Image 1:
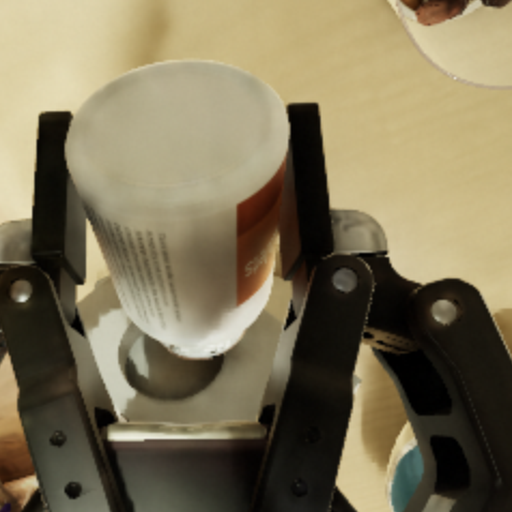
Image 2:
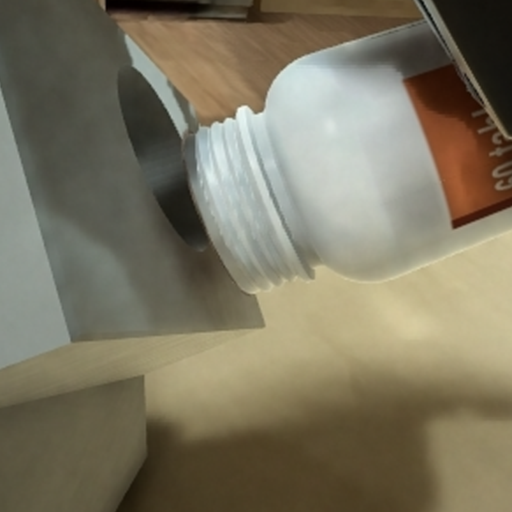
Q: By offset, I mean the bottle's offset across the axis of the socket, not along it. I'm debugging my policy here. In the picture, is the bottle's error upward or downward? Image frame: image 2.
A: Downward
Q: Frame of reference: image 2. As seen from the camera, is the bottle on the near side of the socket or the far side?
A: near
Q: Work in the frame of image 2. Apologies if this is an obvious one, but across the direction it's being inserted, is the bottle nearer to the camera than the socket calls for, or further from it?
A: nearer
